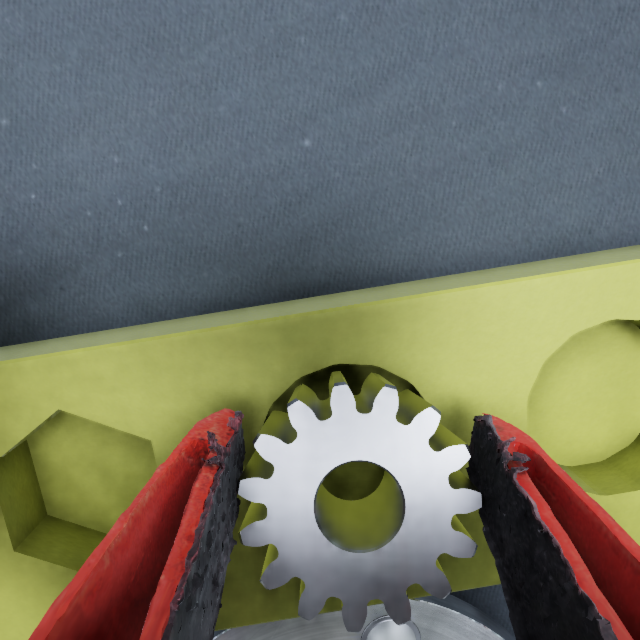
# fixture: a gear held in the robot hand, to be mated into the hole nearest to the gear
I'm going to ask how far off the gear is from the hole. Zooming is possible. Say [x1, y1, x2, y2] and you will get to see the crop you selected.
[110, 290, 460, 640]
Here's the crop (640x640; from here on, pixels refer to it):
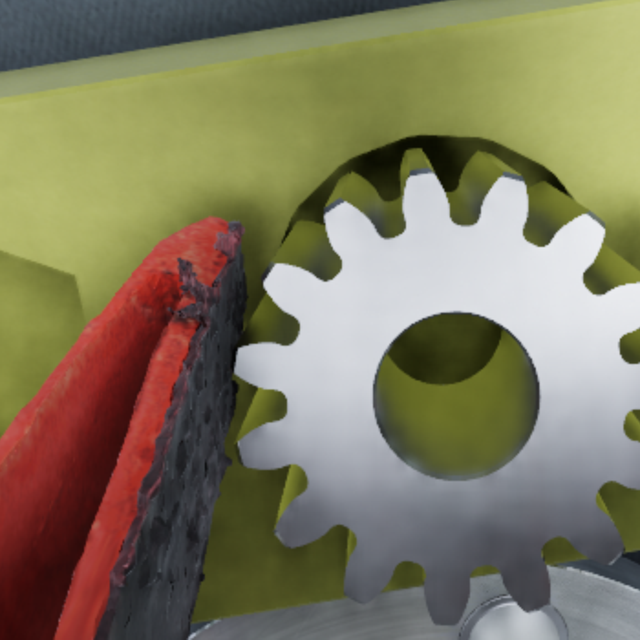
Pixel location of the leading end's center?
(440, 321)
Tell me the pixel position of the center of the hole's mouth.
(439, 298)
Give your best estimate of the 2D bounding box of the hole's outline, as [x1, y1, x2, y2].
[270, 134, 607, 450]
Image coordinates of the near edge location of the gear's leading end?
(404, 150)
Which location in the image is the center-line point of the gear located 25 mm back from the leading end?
(455, 393)
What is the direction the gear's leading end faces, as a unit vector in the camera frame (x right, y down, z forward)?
[0.01, 0.03, 1.00]
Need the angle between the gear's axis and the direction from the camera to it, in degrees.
15°
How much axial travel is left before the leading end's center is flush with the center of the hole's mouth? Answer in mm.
5.2 mm
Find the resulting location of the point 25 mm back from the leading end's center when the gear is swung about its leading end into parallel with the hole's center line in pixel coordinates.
(465, 444)
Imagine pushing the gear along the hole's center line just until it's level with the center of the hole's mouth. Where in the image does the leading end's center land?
(436, 302)
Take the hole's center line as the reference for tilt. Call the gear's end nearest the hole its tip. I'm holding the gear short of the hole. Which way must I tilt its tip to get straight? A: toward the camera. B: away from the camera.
A
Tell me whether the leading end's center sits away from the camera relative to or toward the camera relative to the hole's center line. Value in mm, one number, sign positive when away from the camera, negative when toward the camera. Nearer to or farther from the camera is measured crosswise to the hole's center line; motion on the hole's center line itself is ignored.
+0.5
